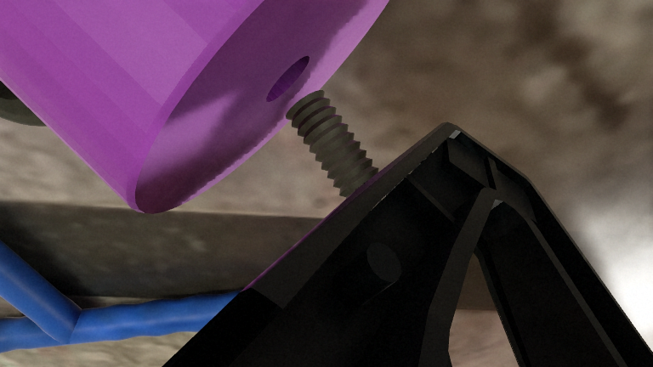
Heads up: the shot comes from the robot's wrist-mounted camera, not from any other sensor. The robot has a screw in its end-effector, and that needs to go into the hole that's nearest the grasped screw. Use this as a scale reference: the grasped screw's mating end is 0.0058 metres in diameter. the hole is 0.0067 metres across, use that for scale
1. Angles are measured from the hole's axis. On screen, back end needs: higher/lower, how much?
Higher, 10°
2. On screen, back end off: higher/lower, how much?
Lower, 10°
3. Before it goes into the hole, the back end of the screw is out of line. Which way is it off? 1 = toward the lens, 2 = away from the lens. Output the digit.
1
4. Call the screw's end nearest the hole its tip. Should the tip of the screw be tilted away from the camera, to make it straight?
No
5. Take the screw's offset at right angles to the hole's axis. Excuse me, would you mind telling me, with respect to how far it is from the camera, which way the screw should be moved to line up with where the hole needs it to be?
Nearer the camera
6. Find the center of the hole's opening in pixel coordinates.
(288, 79)
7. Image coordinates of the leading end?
(301, 99)
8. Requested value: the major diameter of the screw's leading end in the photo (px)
47
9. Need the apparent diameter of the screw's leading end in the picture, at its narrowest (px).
15
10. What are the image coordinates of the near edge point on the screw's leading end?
(296, 94)
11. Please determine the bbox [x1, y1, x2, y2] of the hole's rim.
[266, 55, 309, 101]
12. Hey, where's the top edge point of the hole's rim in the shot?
(309, 56)
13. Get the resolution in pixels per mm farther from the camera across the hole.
2.1
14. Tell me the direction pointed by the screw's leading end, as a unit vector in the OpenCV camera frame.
[-0.56, -0.82, 0.13]
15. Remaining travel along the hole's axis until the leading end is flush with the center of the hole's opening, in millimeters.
1.5 mm
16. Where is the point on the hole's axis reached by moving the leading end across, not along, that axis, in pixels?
(297, 88)
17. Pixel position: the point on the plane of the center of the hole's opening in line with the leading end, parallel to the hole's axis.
(293, 91)
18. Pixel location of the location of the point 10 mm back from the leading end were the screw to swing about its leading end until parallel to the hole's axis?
(359, 156)
